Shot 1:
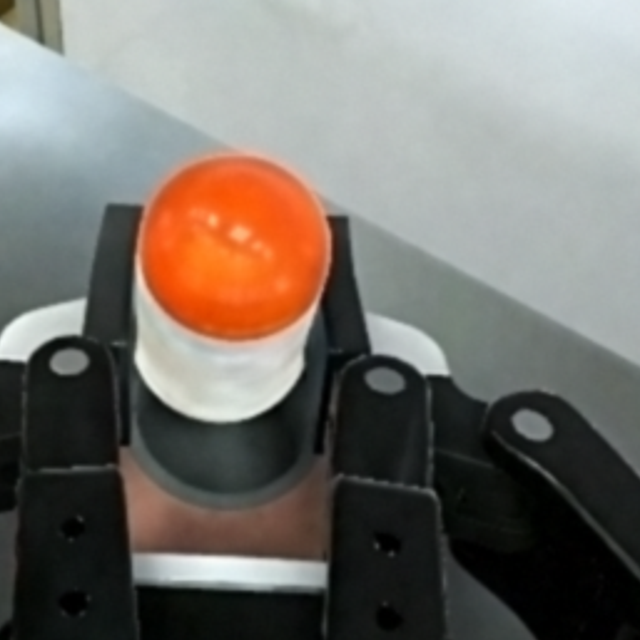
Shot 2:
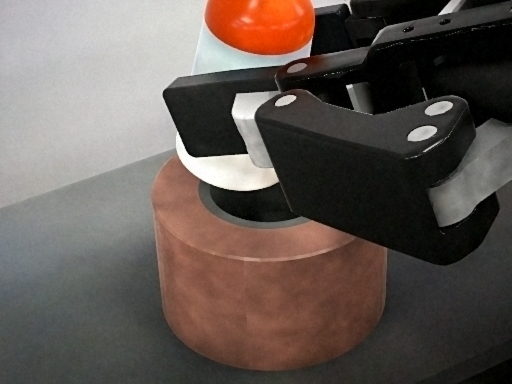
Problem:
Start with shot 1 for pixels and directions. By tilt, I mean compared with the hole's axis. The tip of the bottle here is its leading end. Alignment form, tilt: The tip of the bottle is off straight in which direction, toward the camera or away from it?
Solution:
The tip is off straight by 13° away from the camera.
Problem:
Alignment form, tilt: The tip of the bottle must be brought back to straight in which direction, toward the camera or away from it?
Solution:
The tip must be brought back 13° toward the camera.
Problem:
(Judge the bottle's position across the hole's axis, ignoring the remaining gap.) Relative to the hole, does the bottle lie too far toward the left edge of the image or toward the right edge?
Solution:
It lies too far toward the left edge.
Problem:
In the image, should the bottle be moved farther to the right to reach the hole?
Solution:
Yes
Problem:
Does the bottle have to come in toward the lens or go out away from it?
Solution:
in
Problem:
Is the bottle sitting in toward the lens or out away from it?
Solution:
out
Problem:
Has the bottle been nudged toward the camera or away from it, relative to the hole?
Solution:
Away from it
